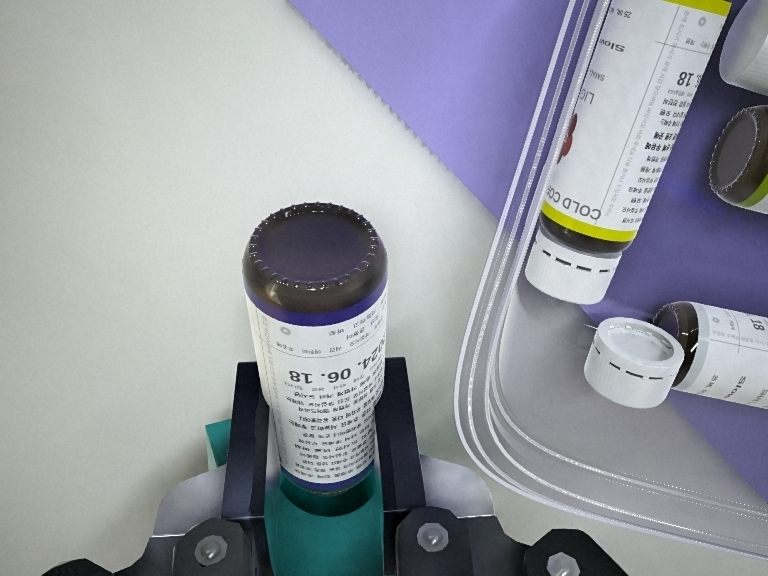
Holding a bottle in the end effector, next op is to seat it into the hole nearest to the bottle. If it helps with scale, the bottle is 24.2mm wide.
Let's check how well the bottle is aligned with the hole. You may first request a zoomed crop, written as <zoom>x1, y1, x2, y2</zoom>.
<zoom>120, 130, 550, 560</zoom>
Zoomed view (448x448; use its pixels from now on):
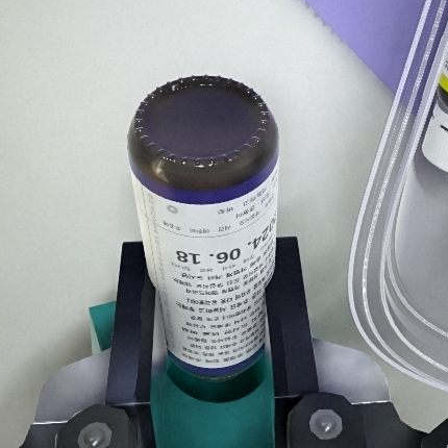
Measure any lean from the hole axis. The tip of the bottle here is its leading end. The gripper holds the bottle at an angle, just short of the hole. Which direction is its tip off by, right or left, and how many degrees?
Right, 7 degrees
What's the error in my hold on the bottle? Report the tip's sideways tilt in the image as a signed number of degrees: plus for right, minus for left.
7°
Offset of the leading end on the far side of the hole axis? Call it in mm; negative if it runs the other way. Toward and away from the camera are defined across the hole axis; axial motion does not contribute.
-2.6
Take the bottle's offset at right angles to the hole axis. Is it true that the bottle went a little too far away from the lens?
No
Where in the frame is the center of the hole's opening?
(217,350)
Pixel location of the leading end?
(217,348)
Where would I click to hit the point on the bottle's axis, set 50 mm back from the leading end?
(207,201)
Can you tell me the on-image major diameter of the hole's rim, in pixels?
110 px
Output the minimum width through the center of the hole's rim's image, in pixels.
99 px
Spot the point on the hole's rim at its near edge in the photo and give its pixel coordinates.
(208,402)
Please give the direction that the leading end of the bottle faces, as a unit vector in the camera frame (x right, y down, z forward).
[-0.02, 0.69, 0.72]
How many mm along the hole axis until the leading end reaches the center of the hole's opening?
5.3 mm
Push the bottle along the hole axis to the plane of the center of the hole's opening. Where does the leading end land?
(215,360)
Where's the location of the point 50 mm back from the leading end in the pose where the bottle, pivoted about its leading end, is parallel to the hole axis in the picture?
(241,204)
